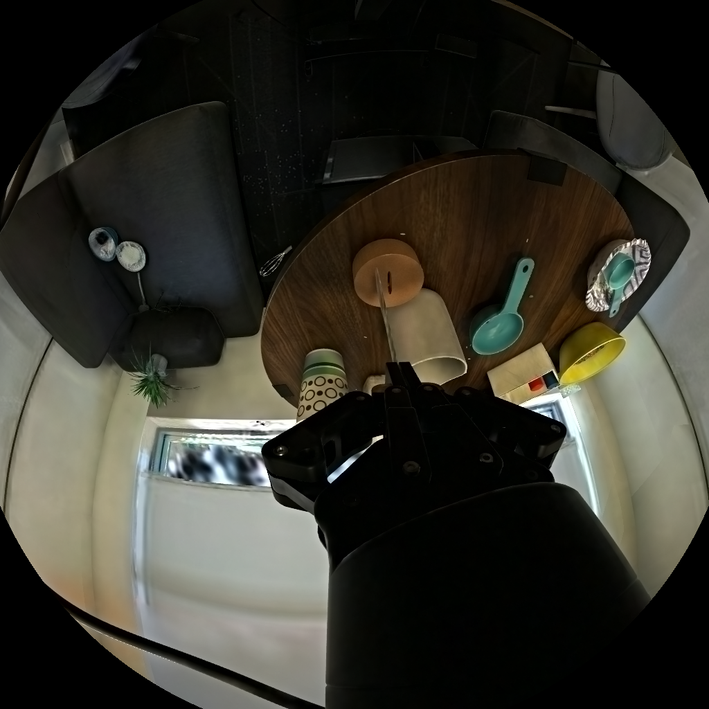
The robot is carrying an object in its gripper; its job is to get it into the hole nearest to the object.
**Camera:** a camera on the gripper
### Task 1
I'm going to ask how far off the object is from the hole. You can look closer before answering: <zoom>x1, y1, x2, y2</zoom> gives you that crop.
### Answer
<zoom>270, 190, 470, 390</zoom>
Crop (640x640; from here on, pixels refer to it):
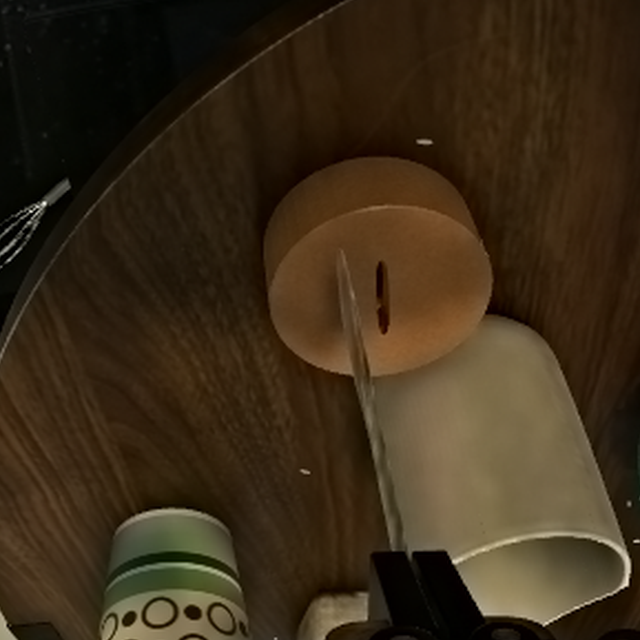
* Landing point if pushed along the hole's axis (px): [340, 275]
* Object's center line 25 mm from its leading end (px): [354, 338]
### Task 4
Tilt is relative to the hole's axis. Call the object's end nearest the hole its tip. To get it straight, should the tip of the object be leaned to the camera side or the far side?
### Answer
Lean it 10° to the camera side.
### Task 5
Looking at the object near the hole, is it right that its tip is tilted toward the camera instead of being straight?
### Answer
No
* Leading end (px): [344, 292]
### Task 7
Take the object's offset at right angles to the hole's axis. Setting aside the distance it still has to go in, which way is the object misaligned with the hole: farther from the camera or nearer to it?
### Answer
Nearer
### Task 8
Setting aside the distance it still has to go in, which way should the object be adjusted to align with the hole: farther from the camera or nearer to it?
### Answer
Farther
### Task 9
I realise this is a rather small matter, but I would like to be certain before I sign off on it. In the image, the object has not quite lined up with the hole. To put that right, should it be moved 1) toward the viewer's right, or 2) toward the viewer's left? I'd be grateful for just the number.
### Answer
1
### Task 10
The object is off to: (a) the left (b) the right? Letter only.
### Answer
a
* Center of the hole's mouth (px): [382, 298]
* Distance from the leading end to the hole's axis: 17 mm
